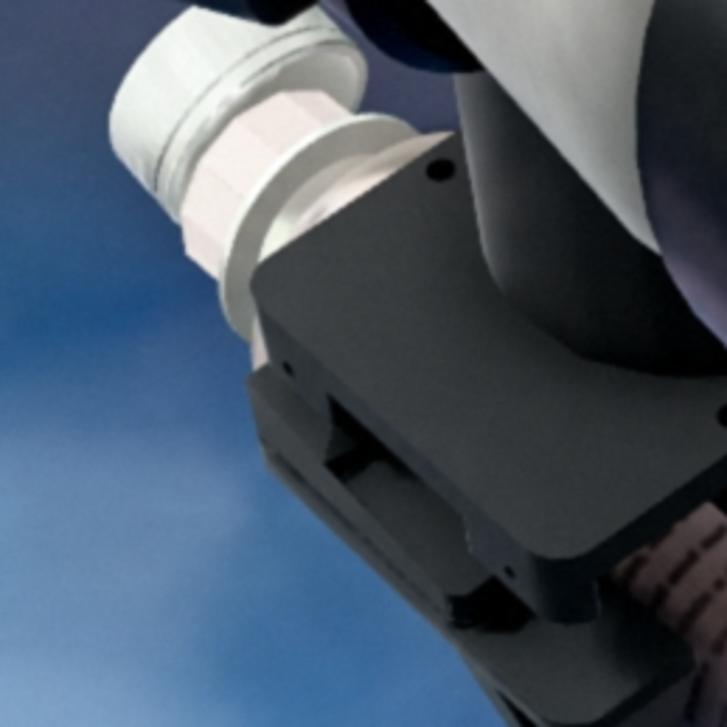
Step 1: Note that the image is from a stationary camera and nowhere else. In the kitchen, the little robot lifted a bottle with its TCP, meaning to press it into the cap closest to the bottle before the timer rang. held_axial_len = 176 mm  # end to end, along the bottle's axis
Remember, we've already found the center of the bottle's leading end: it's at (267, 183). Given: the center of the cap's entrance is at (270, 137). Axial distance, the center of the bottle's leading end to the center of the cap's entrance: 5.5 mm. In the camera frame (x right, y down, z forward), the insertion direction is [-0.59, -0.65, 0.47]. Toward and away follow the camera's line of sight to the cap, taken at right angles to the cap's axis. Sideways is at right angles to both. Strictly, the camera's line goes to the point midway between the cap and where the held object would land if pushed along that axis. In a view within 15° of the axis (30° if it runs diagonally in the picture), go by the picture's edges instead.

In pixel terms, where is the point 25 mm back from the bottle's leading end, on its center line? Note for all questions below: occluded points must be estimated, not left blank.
(368, 266)

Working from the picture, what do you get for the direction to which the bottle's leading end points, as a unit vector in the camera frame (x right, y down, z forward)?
[-0.58, -0.48, 0.66]

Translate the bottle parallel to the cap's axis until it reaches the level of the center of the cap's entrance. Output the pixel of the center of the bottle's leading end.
(245, 160)

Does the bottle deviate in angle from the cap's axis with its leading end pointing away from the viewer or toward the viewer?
away

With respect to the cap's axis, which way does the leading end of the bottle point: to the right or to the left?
left

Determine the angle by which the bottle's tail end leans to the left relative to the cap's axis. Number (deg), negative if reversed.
-6.4
